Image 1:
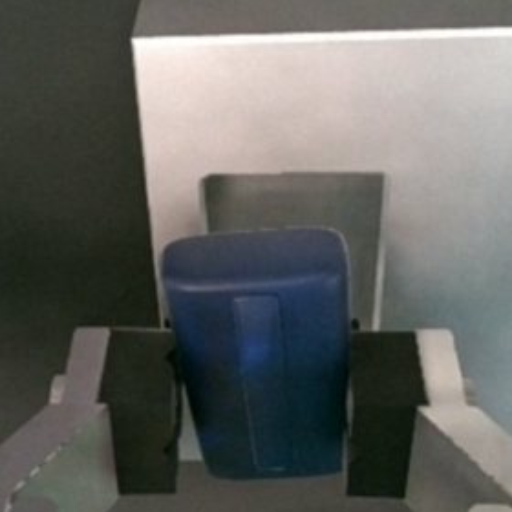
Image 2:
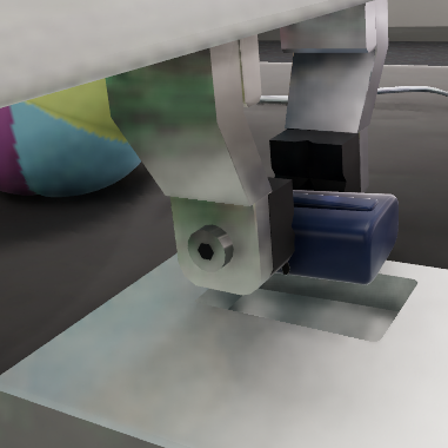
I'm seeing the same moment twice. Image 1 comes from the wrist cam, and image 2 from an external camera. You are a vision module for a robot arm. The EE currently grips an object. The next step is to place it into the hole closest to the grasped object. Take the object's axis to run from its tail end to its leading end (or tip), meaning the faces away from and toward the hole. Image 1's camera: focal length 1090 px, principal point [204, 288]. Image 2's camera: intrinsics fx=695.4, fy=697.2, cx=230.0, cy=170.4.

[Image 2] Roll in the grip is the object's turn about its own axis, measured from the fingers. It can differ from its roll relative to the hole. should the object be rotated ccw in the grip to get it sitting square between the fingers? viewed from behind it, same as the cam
no

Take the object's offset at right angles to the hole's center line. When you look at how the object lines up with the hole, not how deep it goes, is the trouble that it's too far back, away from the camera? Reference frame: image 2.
Yes

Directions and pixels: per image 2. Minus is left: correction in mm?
1.6 mm

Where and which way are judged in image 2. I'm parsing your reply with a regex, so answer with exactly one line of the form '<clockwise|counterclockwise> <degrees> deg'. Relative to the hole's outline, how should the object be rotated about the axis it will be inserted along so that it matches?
clockwise 4.2 deg

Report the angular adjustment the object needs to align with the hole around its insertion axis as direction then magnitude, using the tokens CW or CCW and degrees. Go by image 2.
CW 4.2
